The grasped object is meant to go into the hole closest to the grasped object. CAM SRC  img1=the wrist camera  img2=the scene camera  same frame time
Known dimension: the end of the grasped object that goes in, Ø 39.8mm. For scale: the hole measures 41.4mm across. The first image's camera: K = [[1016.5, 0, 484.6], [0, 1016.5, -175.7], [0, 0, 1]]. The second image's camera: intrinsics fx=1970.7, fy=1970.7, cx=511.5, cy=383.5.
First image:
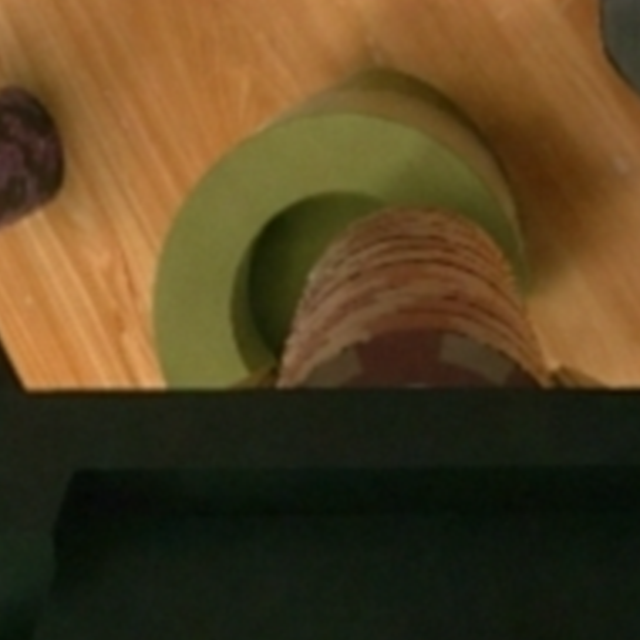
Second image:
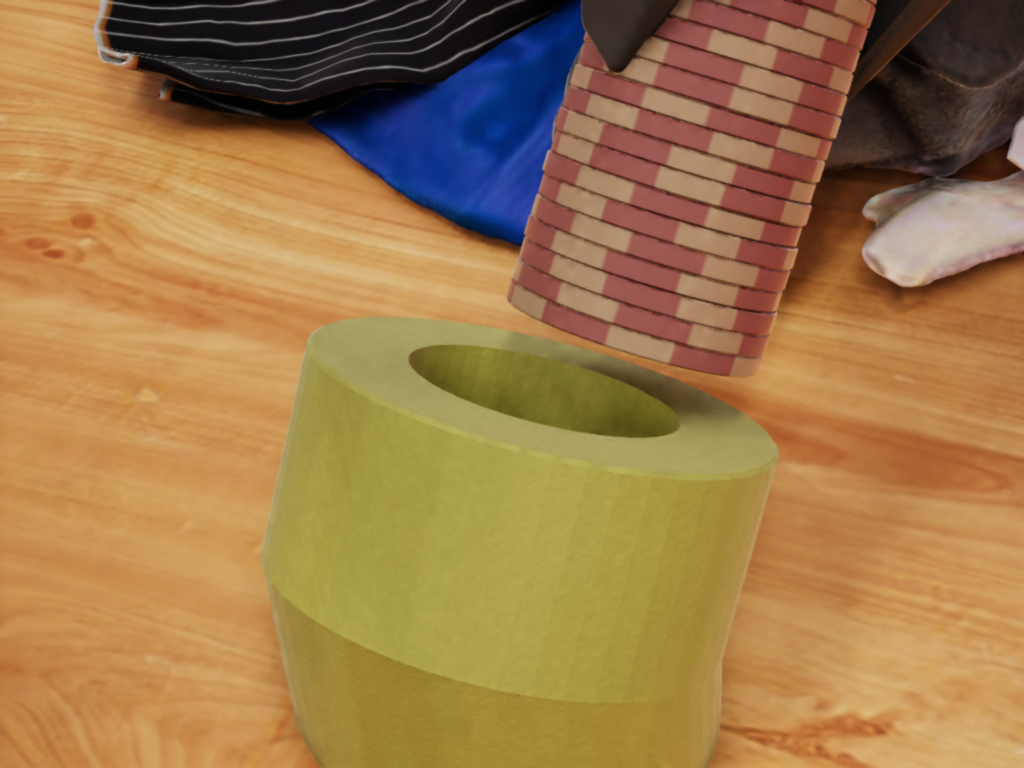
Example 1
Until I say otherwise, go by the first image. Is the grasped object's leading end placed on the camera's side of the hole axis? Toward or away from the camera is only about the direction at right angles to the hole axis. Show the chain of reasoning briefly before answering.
The first image: leading end at [411, 319], hole at [338, 304]
The second image: leading end at [631, 335], hole at [544, 389]
Let g be the gap along the axis, d the offset away from the first image's camera, and s the offset to the right in the first image
s ≈ 13.4 mm
In the first image it looks -2.6 mm out along the axis: 0.33 g + 0.94 d - 0.09 s = -2.6
In the second image it looks 11.0 mm out along the axis: 0.97 g - 0.21 d + 0.09 s = 11.0
Solving: g = 9.1 mm, d = -4.7 mm
Final answer: yes
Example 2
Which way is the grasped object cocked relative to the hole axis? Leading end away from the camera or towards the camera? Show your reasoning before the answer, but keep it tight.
Leading end at [411, 319]
30 mm back along its center line: [412, 385]
If it were straight, that would be at [396, 389]
The difference has a component of 8.1 px towards the camera
At about 7.07 px/mm, that's 8.1 / 7.07 = 1.1 mm
Its rear end leans asin(1.1 / 30) = 2° that way, so its leading end points away from the camera
Final answer: away
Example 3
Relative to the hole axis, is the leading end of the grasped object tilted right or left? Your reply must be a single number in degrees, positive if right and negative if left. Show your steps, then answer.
Leading end at [411, 319]
30 mm back along its center line: [412, 385]
If it were straight, that would be at [396, 389]
The difference has a component of 13.8 px right
At about 6.67 px/mm, that's 13.8 / 6.67 = 2.1 mm
Its rear end leans asin(2.1 / 30) = 4° that way, so its leading end points left
Final answer: -4
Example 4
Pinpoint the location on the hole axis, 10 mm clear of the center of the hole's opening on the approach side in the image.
[331, 323]
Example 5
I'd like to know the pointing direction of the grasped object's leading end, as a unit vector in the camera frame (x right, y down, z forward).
[-0.08, 0.15, 0.99]
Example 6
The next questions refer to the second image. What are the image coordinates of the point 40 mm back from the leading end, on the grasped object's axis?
[710, 77]
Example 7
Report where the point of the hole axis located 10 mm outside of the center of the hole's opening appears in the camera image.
[560, 324]
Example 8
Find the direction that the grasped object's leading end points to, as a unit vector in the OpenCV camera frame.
[-0.28, 0.94, 0.17]
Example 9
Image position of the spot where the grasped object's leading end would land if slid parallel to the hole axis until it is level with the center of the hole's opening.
[616, 392]
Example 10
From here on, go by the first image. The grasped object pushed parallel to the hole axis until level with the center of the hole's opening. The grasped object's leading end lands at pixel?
[414, 302]
